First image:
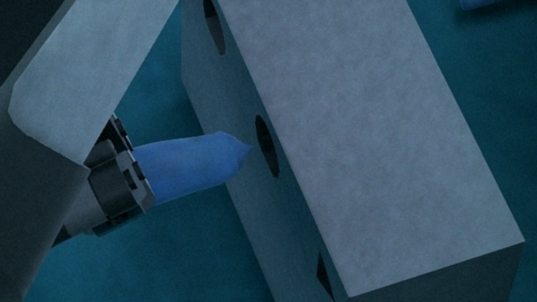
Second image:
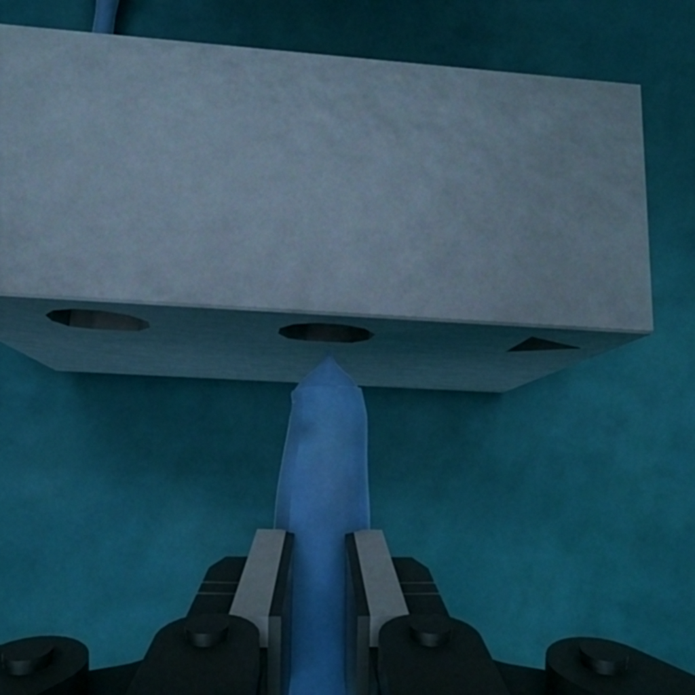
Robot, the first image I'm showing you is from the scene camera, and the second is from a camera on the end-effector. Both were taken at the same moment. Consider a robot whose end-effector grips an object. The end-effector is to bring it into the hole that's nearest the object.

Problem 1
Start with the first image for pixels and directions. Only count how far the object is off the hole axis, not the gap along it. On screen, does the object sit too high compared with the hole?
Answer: Yes
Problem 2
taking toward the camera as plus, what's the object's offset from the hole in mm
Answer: +3 mm
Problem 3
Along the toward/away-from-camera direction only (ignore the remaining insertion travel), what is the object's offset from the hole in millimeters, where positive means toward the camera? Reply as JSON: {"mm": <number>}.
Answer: {"mm": 3}
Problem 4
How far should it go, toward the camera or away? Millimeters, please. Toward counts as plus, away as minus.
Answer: -3 mm
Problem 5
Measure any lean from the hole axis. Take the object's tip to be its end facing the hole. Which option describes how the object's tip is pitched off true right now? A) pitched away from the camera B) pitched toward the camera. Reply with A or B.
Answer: A
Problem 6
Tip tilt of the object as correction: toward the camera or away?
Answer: As correction, the tip should be tilted 2.3° toward the camera.
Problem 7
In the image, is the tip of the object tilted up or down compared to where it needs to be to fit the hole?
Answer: down
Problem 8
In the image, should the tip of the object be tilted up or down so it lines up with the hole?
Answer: up
